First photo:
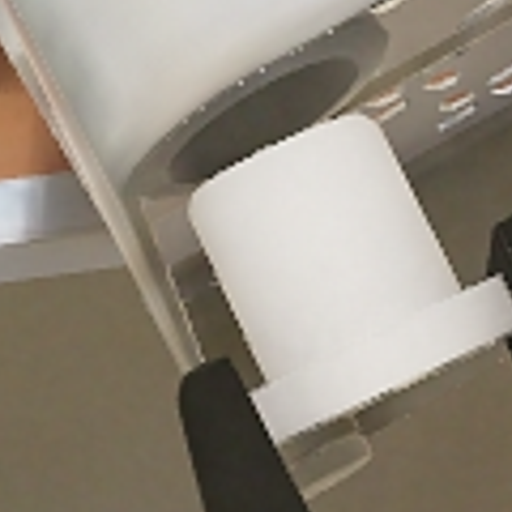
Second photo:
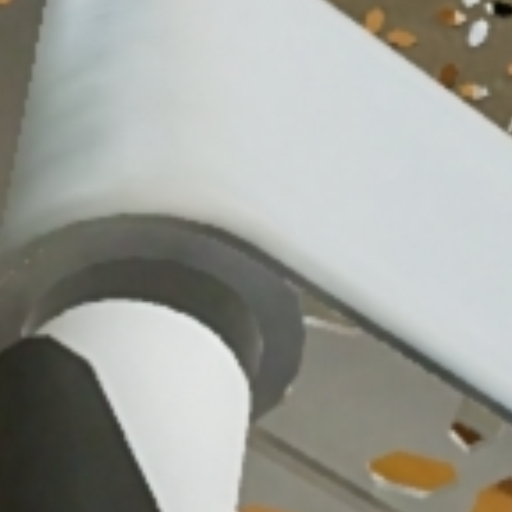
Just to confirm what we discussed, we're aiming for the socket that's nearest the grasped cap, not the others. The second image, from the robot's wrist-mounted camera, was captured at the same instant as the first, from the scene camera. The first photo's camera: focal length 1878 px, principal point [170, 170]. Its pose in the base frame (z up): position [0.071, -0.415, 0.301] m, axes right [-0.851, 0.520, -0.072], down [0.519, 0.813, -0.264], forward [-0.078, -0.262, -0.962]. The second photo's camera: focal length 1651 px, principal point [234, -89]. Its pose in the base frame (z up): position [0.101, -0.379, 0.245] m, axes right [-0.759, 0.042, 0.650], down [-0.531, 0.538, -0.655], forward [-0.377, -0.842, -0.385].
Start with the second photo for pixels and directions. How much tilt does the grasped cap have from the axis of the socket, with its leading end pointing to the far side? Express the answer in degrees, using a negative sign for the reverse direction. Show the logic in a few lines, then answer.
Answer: If it were straight, the grasped cap would be seen about 47° from end-on
It's seen about 51° from end-on
Its back end leans 51 - 47 = 4° to the far side, so its leading end points to the near side
Final answer: -4

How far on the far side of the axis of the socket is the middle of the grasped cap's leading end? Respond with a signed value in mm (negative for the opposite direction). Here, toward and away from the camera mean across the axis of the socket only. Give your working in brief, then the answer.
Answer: The second photo: leading end at [137, 373], socket at [141, 347]
The first photo: leading end at [276, 157], socket at [263, 120]
Let g be the gap along the axis, d the offset away from the second photo's camera, and s the offset to the right in the second photo
s ≈ -0.2 mm
In the second photo it looks 1.4 mm out along the axis: 0.72 g + 0.7 d = 1.4
In the first photo it looks 2.4 mm out along the axis: 0.96 g + 0.23 d - 0.13 s = 2.4
Solving: g = 2.6 mm, d = -0.7 mm
Final answer: -0.7

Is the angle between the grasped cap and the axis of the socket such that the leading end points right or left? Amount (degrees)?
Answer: right, 8 degrees

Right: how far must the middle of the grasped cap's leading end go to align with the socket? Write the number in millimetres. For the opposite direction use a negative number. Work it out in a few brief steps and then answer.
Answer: Leading end at [137, 373], socket at [141, 347]
Gap along the axis ≈ 2.6 mm
Pushed straight in, it lands at [138, 340]
Its miss has a component of 3.4 px left
Scale that way ≈ 17.48 px/mm
Offset = 3.4 / 17.48 = 0.2 mm
Final answer: +0.2
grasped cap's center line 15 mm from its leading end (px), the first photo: [383, 376]
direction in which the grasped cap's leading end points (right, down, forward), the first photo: [-0.43, -0.89, 0.14]
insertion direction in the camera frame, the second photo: [-0.01, -0.52, 0.86]
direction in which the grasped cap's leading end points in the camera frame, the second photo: [0.13, -0.56, 0.82]
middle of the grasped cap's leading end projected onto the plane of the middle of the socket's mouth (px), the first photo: [256, 123]

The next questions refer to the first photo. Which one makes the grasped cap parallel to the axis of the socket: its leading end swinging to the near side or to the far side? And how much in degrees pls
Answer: far side, 7 degrees

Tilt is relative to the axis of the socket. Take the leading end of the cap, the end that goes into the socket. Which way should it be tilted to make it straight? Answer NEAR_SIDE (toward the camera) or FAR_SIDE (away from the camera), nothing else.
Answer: FAR_SIDE
